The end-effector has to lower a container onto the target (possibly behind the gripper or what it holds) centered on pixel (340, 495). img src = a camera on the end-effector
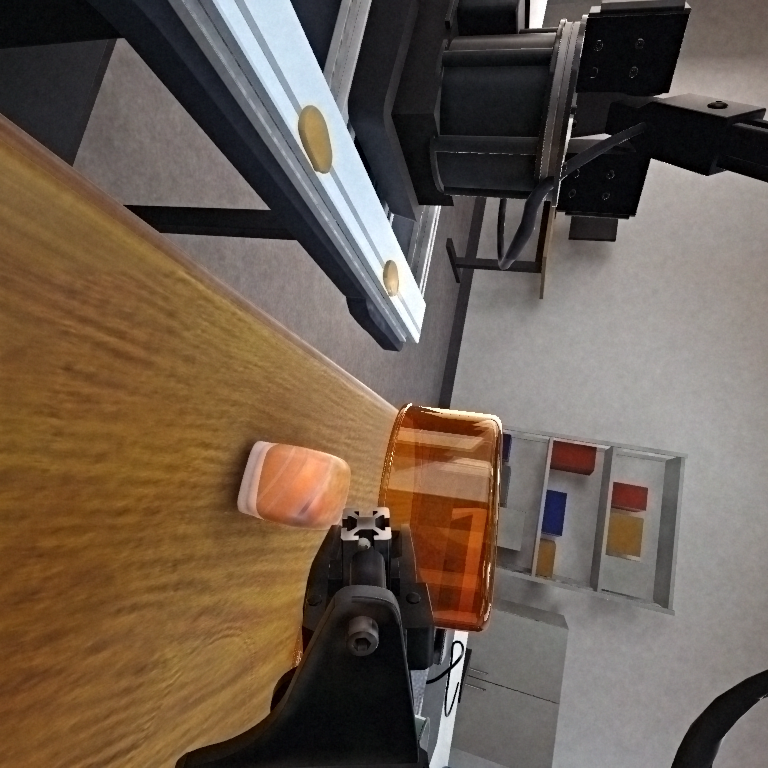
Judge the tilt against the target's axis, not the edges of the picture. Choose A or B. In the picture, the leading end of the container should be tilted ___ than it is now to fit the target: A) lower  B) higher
B

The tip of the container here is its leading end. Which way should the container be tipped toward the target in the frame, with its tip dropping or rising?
rising

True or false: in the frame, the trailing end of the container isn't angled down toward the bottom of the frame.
True

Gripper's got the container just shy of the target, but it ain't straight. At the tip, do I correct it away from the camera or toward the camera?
Away

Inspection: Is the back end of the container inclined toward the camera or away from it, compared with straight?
The back end is inclined 4° away from the camera.

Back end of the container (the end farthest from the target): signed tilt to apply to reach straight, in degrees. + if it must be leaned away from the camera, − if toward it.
-4°

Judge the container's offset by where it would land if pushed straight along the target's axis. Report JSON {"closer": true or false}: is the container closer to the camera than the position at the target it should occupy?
{"closer": false}
